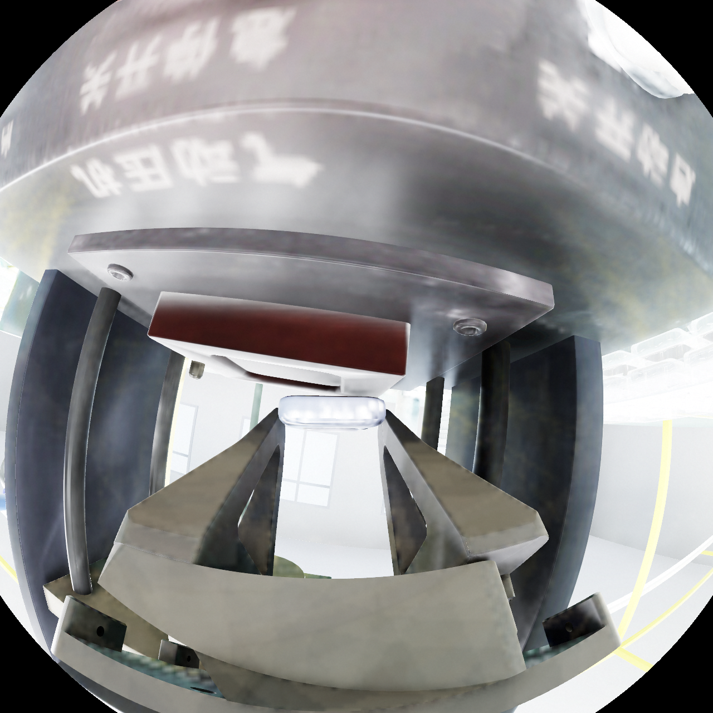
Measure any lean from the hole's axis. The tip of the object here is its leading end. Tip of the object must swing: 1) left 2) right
2
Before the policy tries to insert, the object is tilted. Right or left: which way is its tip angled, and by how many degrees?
Left, 7.7 degrees
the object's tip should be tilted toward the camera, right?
yes
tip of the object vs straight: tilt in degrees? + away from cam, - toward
+3.3°
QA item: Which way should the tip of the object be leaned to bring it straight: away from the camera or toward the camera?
The tip should be leaned 3.3° toward the camera.
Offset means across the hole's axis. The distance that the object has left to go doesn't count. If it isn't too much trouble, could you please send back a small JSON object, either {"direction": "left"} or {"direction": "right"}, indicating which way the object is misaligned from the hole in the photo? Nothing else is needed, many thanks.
{"direction": "right"}
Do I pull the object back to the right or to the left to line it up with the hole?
left
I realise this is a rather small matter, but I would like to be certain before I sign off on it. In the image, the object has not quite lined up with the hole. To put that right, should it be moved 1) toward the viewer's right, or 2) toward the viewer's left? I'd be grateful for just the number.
2
